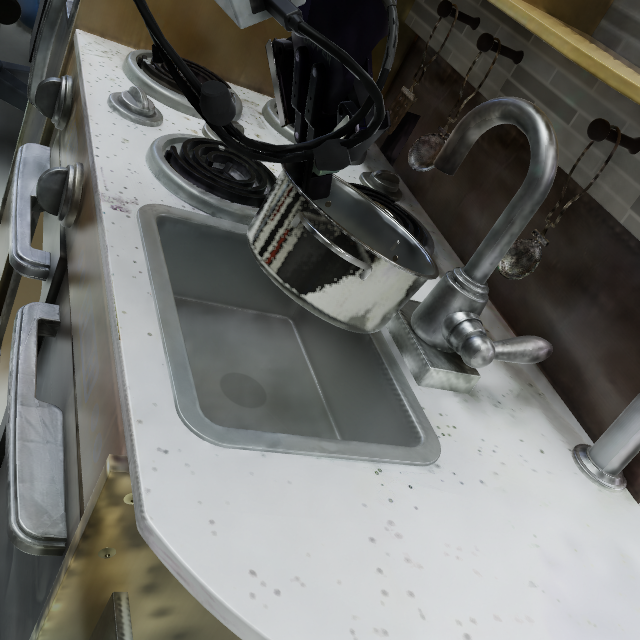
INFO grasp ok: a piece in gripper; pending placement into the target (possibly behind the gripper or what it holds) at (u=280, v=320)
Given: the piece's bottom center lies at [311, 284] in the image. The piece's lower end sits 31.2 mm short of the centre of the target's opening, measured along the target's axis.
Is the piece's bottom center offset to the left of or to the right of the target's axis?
right
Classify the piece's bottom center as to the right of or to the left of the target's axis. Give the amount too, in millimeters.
right, 6.9 mm
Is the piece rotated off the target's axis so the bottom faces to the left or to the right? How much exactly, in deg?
left, 8°
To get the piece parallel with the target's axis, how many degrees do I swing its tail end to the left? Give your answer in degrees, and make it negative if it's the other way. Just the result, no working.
8
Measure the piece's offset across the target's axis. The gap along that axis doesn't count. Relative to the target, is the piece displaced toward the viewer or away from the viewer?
Away from the viewer
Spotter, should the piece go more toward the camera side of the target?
Yes
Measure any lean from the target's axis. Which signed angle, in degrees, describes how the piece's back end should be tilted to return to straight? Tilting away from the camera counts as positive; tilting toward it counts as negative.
-9°
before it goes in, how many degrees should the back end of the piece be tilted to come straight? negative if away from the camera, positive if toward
+9°
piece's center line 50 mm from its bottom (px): [352, 228]
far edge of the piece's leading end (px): [319, 264]
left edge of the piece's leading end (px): [250, 240]
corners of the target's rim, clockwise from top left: [153, 210], [329, 253], [430, 449], [204, 424]
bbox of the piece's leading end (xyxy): [249, 237, 369, 333]
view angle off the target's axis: 59°
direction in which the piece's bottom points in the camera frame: [-0.57, 0.74, 0.34]
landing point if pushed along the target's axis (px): [292, 317]
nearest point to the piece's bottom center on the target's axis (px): [298, 285]
